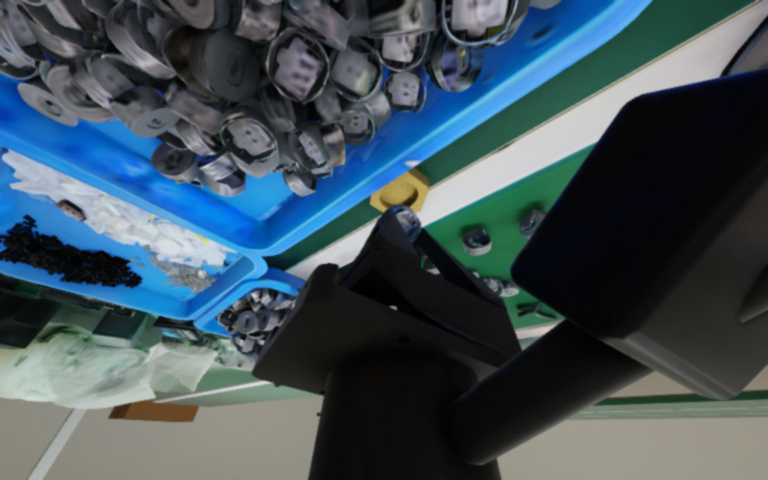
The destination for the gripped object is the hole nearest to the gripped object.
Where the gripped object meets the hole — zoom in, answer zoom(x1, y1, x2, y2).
zoom(330, 110, 480, 260)
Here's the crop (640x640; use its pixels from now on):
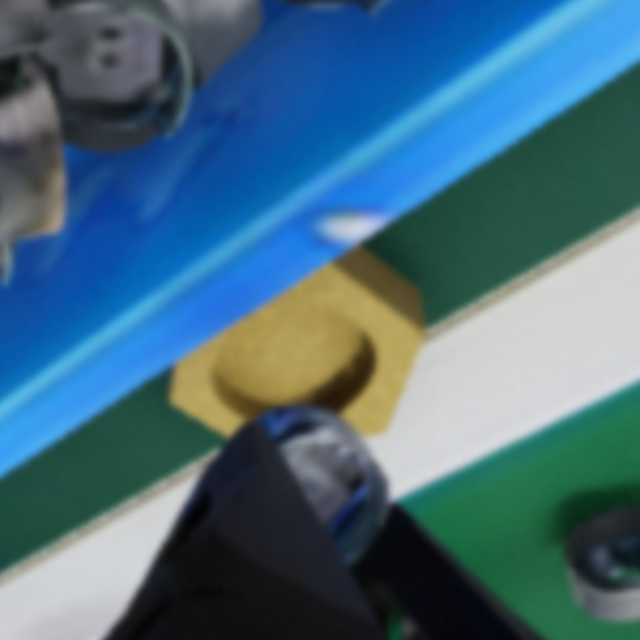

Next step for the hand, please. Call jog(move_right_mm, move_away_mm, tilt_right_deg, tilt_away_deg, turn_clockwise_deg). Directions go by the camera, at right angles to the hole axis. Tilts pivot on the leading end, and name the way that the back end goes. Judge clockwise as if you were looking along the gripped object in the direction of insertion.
jog(0.7, 9.4, -10, 21, 0)

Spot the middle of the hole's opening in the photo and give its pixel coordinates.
[292, 370]

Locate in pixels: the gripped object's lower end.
[291, 482]

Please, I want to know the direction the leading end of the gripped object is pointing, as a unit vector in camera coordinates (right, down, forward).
[-0.14, -0.49, 0.86]

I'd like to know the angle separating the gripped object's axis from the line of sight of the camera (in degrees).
28°

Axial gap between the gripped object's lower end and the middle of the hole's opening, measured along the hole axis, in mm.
38.3 mm

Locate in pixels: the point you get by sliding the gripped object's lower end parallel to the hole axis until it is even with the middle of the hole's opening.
[288, 333]
